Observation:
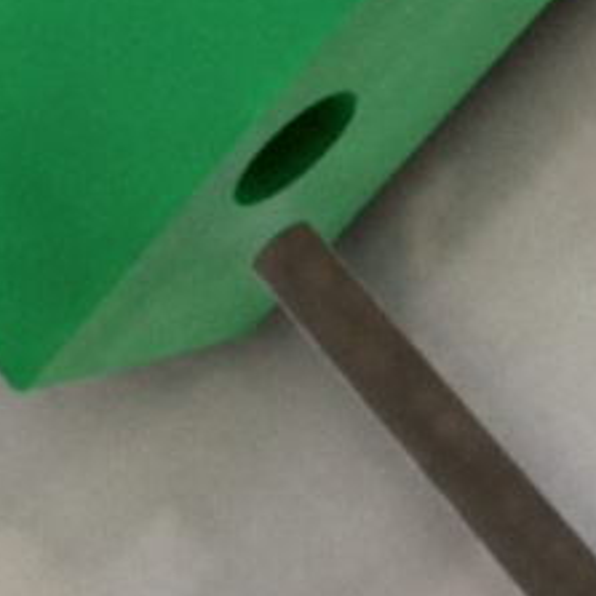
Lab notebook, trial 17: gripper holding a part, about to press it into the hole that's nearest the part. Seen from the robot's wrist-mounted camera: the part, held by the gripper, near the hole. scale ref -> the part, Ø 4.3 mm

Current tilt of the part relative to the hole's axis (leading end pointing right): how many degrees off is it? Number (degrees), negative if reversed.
1.2

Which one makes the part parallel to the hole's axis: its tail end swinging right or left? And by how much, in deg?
Right, 1.2°

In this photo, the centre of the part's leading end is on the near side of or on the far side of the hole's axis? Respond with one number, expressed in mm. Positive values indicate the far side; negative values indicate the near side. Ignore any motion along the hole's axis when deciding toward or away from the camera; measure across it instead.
-7.0

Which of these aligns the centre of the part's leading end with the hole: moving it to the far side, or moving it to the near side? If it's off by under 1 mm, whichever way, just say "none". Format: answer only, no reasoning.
Far side

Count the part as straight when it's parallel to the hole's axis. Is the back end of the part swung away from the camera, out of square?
No

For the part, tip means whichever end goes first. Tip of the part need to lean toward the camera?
Yes

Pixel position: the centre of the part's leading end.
(281, 246)

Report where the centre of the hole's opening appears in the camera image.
(296, 149)

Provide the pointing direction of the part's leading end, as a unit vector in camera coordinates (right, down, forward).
[-0.62, -0.71, 0.34]

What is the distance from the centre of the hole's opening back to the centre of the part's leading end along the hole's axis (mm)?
6.1 mm

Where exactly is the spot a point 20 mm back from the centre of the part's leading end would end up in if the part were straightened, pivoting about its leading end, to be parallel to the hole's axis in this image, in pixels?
(514, 508)

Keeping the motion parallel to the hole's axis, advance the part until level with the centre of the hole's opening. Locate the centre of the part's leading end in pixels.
(215, 173)
